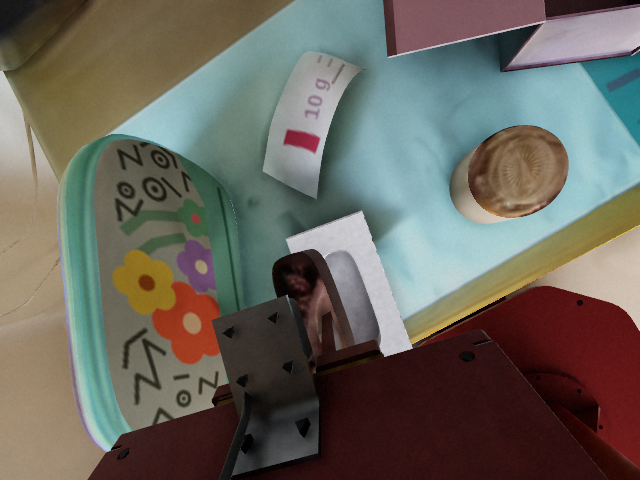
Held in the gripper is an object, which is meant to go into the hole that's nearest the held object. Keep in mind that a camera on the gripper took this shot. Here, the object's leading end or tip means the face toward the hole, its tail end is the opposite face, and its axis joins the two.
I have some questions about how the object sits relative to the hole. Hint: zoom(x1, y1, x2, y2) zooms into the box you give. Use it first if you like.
zoom(260, 210, 460, 410)
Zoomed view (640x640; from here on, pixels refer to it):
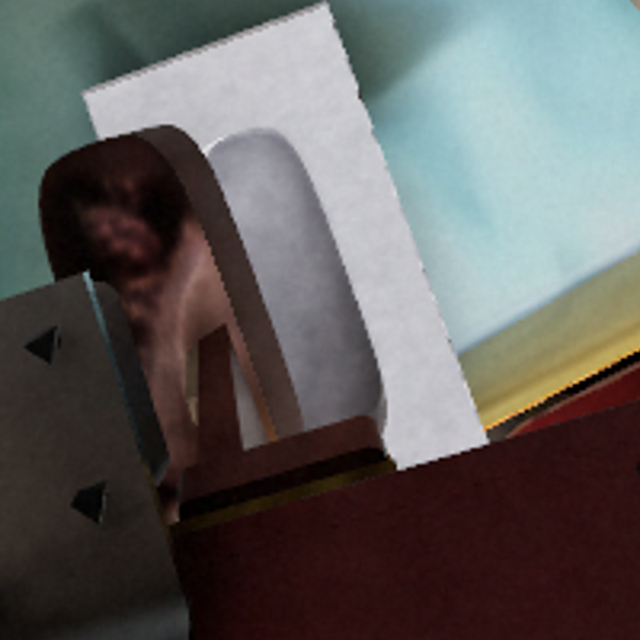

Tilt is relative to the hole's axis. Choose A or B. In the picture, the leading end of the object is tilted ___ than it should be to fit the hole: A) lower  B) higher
B

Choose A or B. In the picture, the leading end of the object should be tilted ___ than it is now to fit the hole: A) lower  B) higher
A

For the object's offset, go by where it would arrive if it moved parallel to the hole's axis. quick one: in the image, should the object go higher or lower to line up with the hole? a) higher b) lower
b

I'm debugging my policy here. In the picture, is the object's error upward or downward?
Upward

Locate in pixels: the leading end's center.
(198,313)

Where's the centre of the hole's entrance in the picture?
(289,292)

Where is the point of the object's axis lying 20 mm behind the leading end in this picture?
(182,338)

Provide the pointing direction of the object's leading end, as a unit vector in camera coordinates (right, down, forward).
[0.15, -0.02, 0.99]

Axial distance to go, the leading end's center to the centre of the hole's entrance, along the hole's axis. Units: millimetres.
Can't tell exactly when looking along the axis: roughly 25 to 51 mm. A side view would help.

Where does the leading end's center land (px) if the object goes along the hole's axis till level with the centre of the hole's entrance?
(215,283)

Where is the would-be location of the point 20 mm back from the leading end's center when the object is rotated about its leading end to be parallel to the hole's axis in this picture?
(185,335)

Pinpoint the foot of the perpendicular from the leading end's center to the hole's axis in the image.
(284,325)
